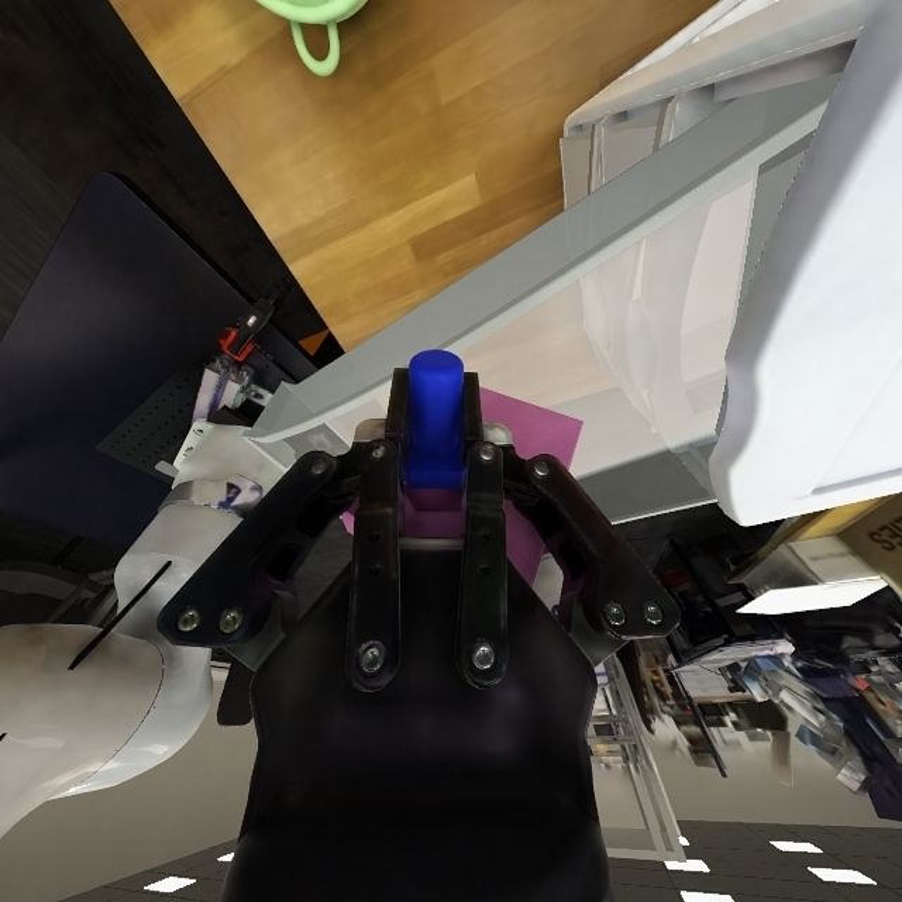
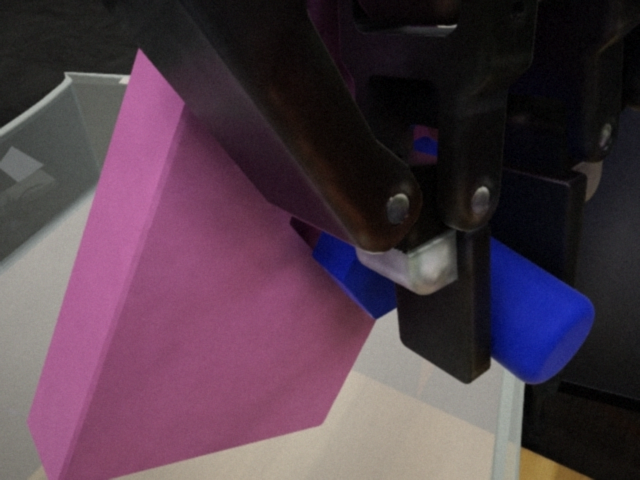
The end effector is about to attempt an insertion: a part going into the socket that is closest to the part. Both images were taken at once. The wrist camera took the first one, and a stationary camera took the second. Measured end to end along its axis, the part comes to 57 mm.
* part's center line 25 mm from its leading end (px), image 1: [435, 421]
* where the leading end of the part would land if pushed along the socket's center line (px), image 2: [379, 215]
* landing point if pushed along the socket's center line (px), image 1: [435, 459]
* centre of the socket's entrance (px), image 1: [442, 474]
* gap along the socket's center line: 0.18 cm
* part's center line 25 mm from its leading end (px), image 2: [452, 267]
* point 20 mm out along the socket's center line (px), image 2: [425, 224]
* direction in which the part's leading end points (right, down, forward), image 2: [-0.60, -0.50, 0.62]
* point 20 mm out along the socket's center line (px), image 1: [444, 447]
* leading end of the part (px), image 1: [435, 457]
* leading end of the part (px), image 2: [384, 218]
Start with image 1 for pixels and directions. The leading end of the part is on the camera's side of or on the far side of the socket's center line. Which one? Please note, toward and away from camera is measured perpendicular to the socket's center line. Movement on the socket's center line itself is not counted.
far side
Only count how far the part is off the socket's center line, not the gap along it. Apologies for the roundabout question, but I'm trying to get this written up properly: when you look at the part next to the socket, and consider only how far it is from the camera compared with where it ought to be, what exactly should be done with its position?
Move it closer to the camera
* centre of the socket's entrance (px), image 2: [370, 187]
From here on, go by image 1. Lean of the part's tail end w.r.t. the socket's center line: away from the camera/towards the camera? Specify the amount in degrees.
0°
